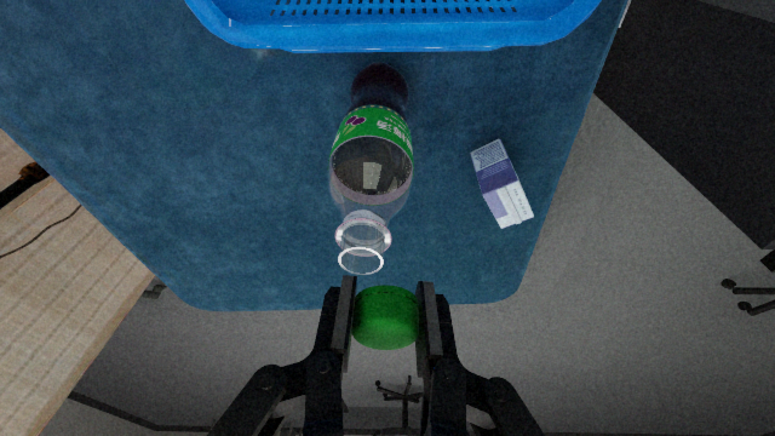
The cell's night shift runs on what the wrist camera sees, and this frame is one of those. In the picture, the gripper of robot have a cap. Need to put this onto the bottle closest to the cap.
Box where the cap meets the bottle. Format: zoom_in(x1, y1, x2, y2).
zoom_in(280, 200, 450, 370)
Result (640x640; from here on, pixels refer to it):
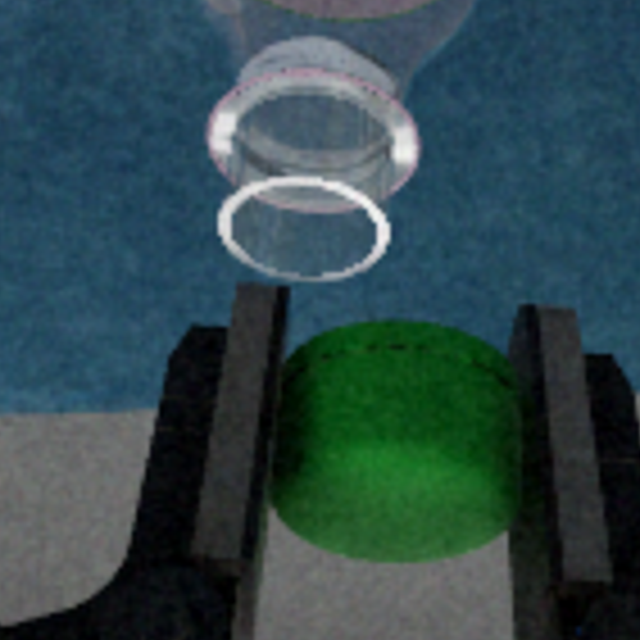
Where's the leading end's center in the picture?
[398, 387]
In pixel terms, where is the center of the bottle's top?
[303, 232]
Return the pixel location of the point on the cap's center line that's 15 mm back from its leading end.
[395, 499]
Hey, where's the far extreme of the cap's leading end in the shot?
[390, 446]
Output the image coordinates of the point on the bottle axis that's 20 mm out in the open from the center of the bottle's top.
[289, 352]
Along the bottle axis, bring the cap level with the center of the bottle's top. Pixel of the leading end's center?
[404, 225]
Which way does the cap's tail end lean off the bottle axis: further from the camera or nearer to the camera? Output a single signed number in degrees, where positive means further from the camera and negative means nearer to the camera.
-1
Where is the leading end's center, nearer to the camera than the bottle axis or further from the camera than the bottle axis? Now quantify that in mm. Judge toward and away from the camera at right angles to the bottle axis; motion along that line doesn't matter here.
nearer, 3 mm
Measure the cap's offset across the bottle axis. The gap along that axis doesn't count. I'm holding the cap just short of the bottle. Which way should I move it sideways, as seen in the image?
Left.
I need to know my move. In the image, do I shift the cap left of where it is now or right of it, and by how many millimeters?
Left of it, 15 mm
